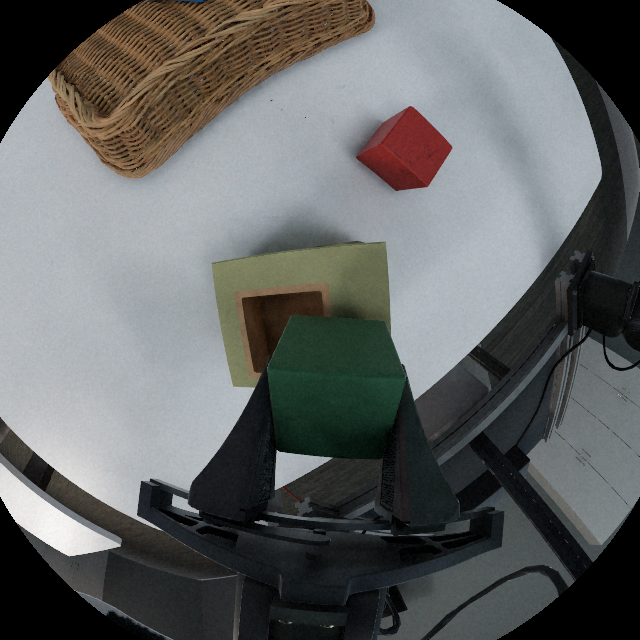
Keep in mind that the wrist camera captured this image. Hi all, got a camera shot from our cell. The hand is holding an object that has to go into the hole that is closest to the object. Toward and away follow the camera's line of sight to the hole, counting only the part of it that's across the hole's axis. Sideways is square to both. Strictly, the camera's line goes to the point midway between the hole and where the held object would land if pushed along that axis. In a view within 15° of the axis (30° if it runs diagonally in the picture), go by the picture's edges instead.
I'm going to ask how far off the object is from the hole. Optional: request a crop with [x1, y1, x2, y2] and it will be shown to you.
[220, 230, 510, 520]
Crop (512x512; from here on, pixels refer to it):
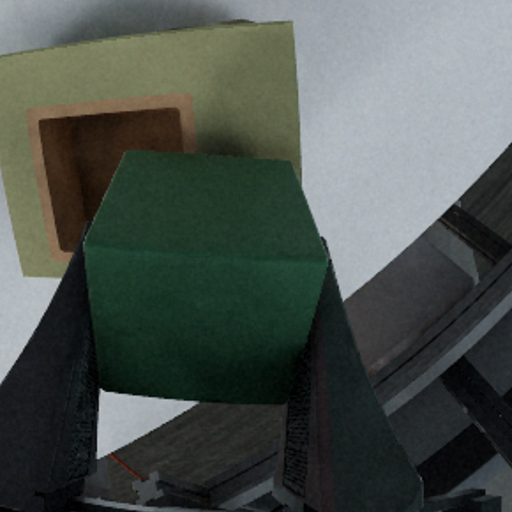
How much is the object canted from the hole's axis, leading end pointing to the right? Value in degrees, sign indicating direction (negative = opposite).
-8
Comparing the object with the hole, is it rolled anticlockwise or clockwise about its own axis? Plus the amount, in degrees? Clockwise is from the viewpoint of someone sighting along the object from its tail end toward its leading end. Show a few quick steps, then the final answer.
Across its leading end, its midline runs from (126, 219) to (281, 230)
Matched to the hole, that would run from (127, 229) to (282, 220)
So it's rolled about 9° clockwise
Answer: clockwise, 9°
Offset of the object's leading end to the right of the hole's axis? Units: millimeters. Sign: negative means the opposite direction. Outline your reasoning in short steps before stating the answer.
Leading end at (204, 225), hole at (114, 185)
Gap along the axis ≈ 11.0 mm
Pushed straight in, it lands at (207, 213)
Its miss has a component of 94.6 px to the right
Scale that way ≈ 2.93 px/mm
Offset = 94.6 / 2.93 = 32.3 mm
Answer: 32.3
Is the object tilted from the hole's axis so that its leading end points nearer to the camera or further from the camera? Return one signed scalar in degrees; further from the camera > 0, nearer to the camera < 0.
-7
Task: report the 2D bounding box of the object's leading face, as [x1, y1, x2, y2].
[125, 147, 293, 290]
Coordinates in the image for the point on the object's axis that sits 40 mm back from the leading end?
(197, 312)
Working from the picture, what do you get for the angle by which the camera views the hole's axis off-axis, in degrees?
24°
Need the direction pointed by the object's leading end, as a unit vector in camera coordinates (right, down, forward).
[0.09, -0.39, 0.91]
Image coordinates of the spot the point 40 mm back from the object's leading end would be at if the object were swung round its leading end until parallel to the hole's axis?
(186, 288)
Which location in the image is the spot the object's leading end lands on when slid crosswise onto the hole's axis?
(104, 195)
